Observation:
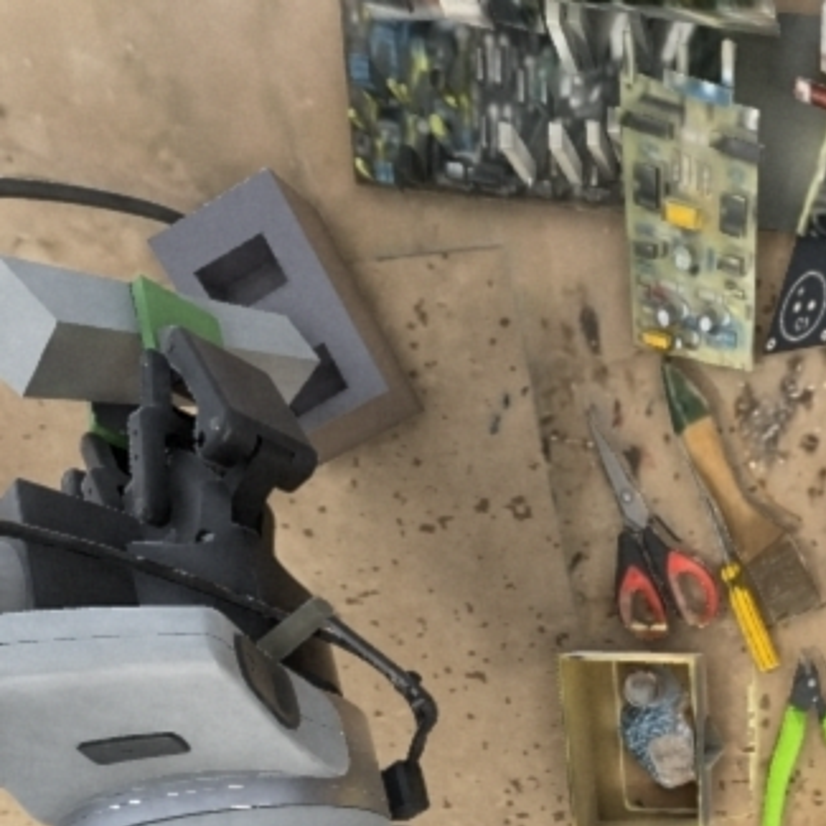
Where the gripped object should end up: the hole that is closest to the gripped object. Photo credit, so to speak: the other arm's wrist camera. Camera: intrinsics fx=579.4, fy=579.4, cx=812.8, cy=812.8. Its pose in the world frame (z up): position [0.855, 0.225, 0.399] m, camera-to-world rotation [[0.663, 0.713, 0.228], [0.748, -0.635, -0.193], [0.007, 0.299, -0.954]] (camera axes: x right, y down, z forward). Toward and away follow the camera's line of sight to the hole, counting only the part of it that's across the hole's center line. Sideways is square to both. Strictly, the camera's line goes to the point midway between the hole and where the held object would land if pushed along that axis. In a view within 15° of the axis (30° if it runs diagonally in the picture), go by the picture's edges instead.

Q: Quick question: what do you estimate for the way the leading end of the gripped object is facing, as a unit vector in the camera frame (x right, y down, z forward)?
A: [0.13, -0.53, 0.84]
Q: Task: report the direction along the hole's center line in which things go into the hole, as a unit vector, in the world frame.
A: [0.00, 0.00, -1.00]
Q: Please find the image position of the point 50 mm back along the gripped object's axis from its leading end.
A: (182, 353)
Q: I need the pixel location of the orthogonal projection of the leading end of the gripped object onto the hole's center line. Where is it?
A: (286, 375)
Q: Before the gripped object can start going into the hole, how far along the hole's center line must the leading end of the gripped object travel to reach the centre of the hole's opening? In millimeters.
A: 11.1 mm
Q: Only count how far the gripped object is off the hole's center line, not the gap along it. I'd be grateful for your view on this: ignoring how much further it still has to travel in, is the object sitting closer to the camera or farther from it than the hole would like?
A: farther
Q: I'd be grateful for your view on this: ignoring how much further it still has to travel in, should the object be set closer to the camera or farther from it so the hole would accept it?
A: closer
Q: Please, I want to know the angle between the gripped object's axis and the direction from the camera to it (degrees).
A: 44 degrees
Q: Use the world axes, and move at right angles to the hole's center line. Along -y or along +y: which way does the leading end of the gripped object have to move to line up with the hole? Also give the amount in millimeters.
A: -y, 2.1 mm
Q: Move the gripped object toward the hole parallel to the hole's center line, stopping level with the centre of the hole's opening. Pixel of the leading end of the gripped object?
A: (301, 376)
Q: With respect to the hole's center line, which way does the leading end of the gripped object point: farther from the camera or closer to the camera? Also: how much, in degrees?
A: closer, 1 degree
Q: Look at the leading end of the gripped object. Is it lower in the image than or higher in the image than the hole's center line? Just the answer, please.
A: higher
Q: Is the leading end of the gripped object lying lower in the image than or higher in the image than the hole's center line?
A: higher
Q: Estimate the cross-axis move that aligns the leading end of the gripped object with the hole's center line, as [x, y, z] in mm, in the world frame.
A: [3.1, -2.1, 0.0]
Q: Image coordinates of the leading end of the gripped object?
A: (283, 367)
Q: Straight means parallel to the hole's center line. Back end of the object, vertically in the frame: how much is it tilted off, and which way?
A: 17°, down
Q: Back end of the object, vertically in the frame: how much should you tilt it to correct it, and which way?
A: 17°, up
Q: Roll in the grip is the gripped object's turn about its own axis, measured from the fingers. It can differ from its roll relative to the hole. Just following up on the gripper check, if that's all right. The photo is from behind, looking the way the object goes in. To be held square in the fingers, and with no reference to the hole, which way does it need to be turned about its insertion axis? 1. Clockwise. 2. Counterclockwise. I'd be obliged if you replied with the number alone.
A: 1
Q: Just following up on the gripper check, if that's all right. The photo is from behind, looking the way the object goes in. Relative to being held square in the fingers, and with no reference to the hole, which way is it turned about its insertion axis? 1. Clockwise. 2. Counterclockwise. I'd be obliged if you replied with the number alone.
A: 2
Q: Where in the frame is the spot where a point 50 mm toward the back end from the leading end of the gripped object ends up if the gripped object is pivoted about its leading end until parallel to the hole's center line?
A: (184, 317)
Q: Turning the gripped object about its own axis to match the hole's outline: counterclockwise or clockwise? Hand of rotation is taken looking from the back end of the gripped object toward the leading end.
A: clockwise
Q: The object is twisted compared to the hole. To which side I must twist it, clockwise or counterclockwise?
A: Clockwise
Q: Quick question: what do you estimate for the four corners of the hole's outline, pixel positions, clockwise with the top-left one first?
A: (257, 379), (324, 341), (350, 389), (285, 424)
